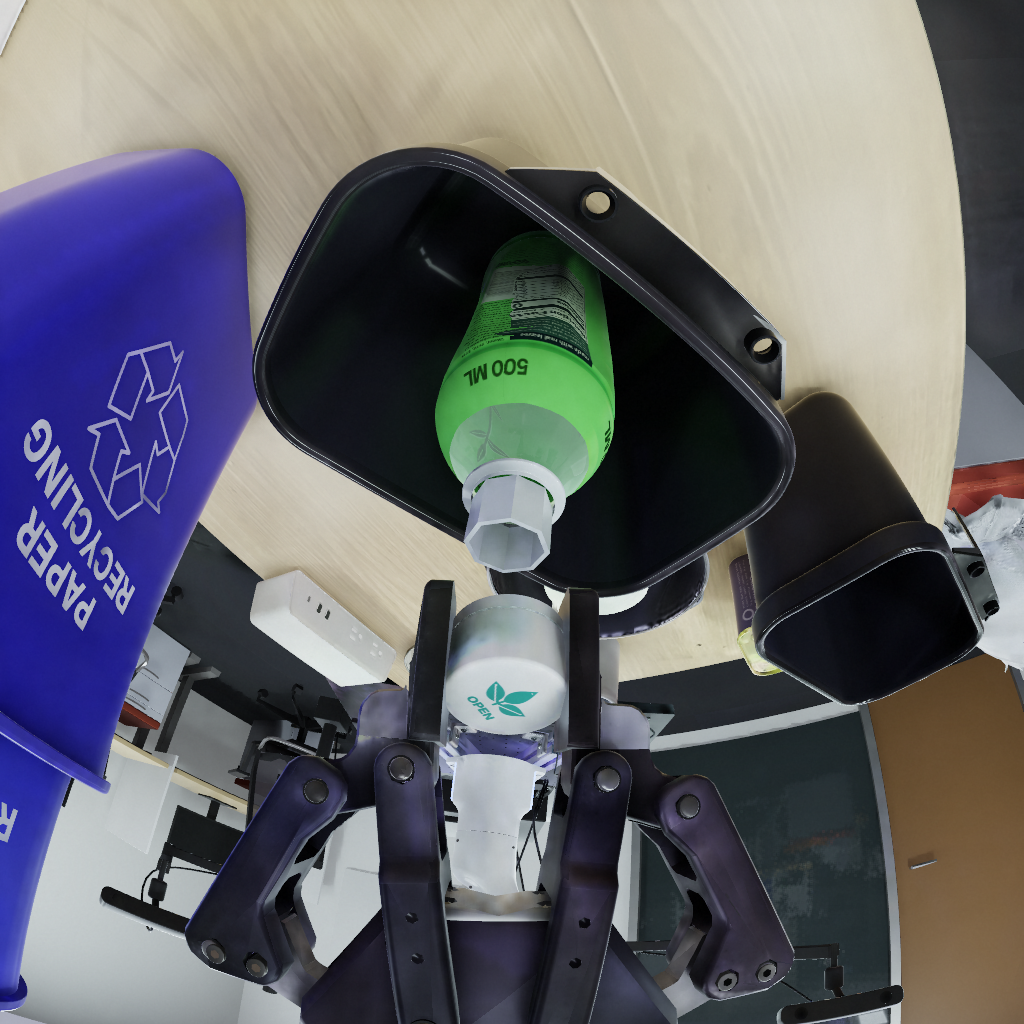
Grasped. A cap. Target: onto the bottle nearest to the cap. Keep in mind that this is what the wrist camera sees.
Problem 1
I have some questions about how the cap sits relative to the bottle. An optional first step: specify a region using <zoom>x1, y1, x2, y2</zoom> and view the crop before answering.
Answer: <zoom>330, 400, 680, 750</zoom>
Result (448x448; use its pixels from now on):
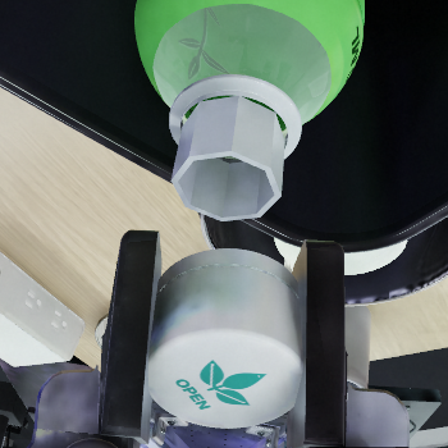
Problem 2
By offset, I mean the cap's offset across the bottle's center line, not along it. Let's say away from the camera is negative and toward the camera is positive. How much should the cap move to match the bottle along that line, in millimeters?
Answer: +2.5 mm
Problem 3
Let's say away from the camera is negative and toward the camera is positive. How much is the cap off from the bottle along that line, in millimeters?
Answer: -2.5 mm
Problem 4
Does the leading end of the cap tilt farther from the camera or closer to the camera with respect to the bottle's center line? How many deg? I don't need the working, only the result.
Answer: Farther, 14.1°
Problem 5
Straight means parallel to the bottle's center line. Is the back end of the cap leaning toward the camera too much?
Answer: Yes
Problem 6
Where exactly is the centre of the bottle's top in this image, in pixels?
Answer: [226, 188]
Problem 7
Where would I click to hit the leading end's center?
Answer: [227, 302]
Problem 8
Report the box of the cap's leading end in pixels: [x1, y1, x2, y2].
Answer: [153, 247, 301, 349]
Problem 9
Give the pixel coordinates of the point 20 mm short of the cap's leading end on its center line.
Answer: [225, 382]
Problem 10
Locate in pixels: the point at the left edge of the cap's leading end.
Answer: [153, 295]
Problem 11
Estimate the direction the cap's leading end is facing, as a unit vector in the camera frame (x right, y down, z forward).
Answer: [0.01, -0.54, 0.84]
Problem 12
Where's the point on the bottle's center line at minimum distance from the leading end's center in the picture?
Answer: [211, 294]
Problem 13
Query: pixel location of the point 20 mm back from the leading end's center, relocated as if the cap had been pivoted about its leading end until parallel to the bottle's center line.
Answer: [216, 394]
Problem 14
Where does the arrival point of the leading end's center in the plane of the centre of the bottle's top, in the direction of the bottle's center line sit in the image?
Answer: [240, 197]
